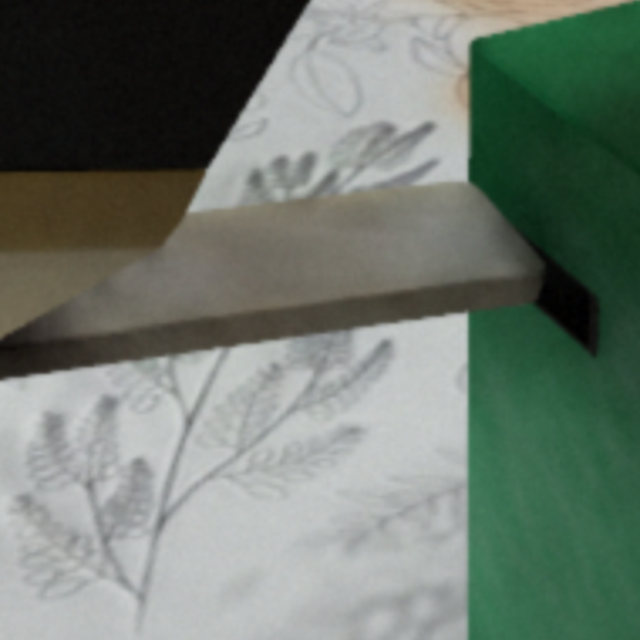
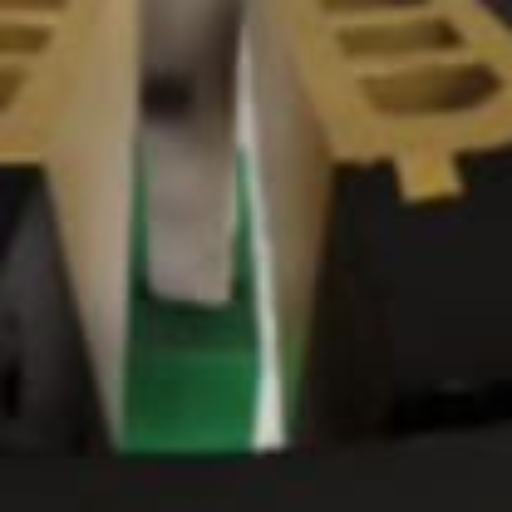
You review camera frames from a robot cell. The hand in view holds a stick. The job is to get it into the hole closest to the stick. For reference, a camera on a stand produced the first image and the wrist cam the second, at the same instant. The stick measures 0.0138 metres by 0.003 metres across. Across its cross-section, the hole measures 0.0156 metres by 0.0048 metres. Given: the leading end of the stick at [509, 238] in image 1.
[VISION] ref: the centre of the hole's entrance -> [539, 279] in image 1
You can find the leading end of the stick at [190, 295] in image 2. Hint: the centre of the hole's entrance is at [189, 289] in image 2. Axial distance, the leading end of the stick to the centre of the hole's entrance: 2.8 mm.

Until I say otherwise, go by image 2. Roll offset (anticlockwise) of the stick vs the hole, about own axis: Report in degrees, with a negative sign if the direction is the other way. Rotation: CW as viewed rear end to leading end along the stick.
-8.6

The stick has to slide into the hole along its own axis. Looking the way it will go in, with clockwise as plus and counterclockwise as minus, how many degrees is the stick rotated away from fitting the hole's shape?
+8.6°
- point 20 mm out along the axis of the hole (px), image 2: [191, 205]
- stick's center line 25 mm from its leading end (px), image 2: [189, 199]
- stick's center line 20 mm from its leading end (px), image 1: [287, 267]

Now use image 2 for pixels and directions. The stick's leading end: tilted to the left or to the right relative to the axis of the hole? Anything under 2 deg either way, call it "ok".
ok
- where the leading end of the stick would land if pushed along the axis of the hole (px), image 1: [539, 230]

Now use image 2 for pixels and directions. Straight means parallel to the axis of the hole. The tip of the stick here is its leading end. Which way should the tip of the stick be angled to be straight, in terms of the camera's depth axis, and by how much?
Toward the camera, 8.3°

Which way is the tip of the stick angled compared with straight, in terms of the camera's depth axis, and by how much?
Away from the camera, 8.3°

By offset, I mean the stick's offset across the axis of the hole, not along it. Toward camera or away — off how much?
4 mm toward the camera.

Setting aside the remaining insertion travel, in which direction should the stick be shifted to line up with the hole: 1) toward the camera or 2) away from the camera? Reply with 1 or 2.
2
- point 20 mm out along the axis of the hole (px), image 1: [319, 340]
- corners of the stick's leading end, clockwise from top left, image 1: [472, 176], [555, 270], [547, 302], [464, 207]
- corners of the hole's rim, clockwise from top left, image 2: [146, 279], [232, 281], [233, 299], [145, 297]
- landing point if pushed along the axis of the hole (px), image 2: [190, 306]

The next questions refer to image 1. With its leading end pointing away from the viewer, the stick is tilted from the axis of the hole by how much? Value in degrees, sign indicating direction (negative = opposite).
5.4

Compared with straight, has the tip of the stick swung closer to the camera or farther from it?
farther
